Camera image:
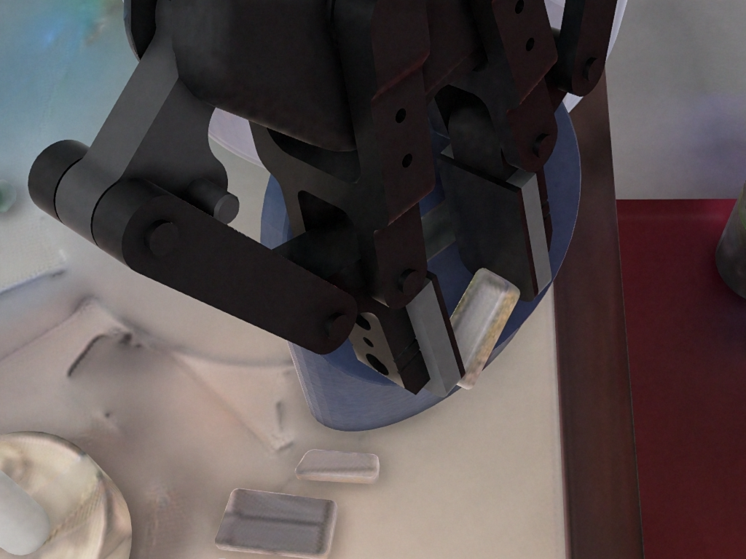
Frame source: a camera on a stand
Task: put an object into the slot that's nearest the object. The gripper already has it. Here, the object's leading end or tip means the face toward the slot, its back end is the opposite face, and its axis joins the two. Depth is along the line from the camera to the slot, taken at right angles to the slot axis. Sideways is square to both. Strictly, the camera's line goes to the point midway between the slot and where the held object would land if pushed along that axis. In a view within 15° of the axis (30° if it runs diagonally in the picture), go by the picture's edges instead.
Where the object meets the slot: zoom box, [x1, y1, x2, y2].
[220, 90, 600, 470]
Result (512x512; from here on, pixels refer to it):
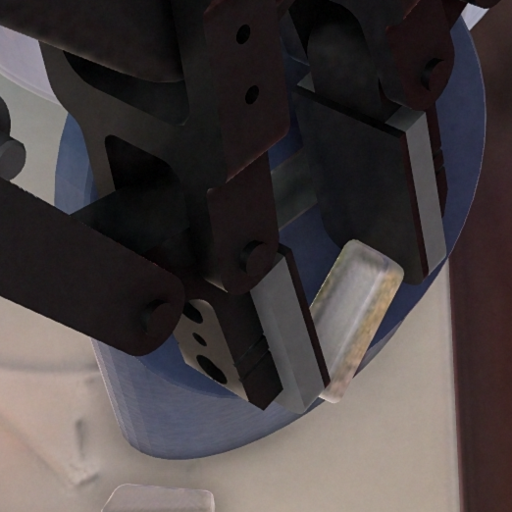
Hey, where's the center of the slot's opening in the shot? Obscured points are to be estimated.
(301, 181)
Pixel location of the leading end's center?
(317, 306)
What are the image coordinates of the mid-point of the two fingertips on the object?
(324, 288)
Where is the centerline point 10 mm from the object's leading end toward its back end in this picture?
(360, 327)
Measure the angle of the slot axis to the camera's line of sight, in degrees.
40°
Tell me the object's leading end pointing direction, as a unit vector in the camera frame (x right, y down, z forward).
[-0.67, -0.32, 0.67]
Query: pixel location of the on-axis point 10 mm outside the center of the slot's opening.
(333, 199)
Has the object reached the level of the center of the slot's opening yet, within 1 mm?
no
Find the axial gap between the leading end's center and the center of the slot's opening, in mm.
17.3 mm
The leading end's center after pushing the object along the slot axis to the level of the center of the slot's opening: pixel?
(263, 270)
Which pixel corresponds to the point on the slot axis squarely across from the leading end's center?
(358, 213)
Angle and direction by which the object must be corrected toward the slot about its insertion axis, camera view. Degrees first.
28° clockwise
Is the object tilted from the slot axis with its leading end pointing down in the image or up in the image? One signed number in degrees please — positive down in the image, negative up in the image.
6
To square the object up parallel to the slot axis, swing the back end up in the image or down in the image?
down
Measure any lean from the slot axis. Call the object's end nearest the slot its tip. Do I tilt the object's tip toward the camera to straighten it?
No.
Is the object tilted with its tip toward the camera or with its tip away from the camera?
It's tilted 9° with its tip toward the camera.
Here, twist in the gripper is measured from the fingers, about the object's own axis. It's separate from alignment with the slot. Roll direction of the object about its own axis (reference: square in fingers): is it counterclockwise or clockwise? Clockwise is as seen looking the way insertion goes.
counterclockwise
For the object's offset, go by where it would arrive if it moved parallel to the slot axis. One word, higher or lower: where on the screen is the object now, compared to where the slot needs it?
lower
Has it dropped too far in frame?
Yes
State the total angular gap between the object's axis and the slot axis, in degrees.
11°
